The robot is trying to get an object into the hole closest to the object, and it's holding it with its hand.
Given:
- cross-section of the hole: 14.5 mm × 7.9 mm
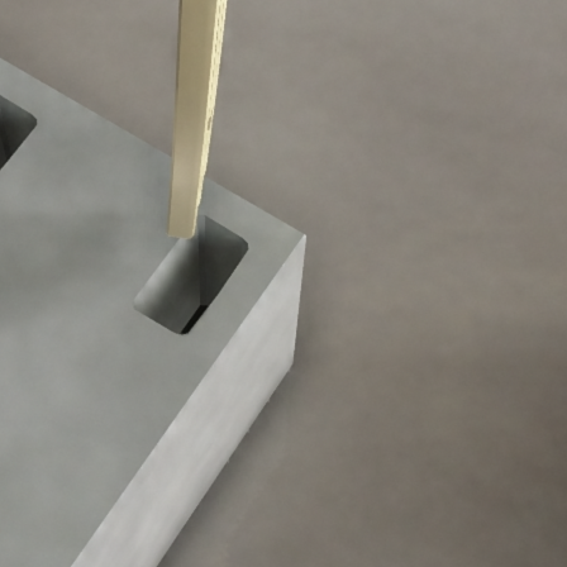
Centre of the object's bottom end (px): (186, 202)
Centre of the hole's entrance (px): (192, 274)
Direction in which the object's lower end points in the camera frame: [-0.13, 0.46, 0.88]
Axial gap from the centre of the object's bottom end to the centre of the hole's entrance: 8 mm
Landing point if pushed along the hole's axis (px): (187, 233)
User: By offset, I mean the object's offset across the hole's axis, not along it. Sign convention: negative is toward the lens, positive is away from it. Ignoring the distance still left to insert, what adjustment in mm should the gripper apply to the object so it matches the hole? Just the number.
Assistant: -5
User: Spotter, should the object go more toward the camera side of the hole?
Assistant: Yes
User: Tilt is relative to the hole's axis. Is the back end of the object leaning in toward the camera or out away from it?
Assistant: toward
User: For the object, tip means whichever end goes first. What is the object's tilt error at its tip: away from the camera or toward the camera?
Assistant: The tip is off by 4.9° away from the camera.
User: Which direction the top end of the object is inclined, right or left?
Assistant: It is inclined to the right.
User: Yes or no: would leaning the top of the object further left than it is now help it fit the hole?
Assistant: yes
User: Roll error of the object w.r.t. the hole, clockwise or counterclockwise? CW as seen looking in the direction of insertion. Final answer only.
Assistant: Counterclockwise
